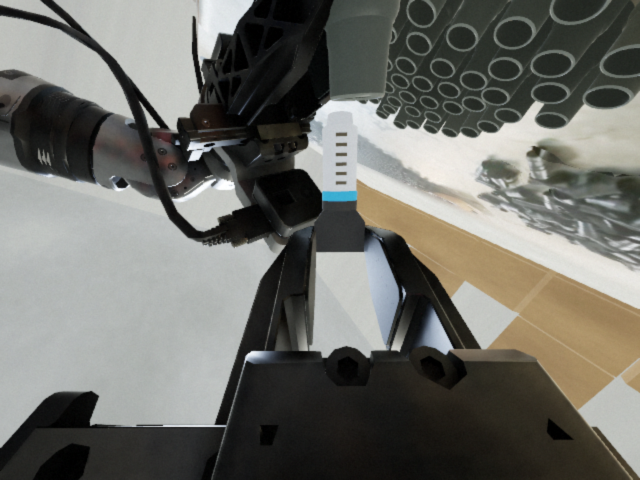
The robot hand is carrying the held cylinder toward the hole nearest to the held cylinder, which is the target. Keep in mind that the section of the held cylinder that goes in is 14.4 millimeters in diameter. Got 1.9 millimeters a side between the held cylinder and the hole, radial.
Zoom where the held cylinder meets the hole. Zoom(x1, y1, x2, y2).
zoom(210, 90, 410, 290)
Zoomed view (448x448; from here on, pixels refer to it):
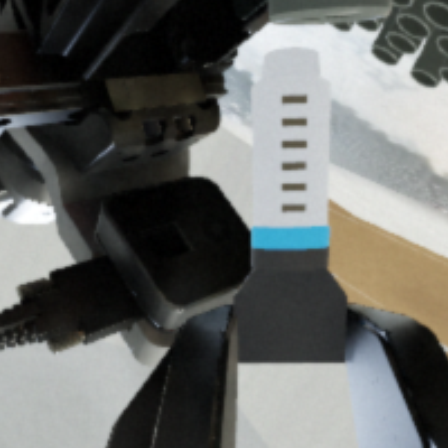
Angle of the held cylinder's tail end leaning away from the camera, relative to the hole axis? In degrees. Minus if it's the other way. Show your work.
If it were straight, the held cylinder would be seen about 89° from end-on
It's seen about 75° from end-on
Its tail end leans 89 - 75 = 14° nearer to the camera, so its leading end points further from the camera
Answer: -14
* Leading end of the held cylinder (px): (291, 55)
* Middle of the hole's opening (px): (328, 19)
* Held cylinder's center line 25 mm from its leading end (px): (290, 199)
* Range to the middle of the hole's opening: 10.2 cm
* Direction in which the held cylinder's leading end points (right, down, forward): [-0.02, -0.96, -0.26]
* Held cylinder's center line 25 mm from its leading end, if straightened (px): (292, 195)
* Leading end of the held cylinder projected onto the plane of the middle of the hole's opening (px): (291, 21)
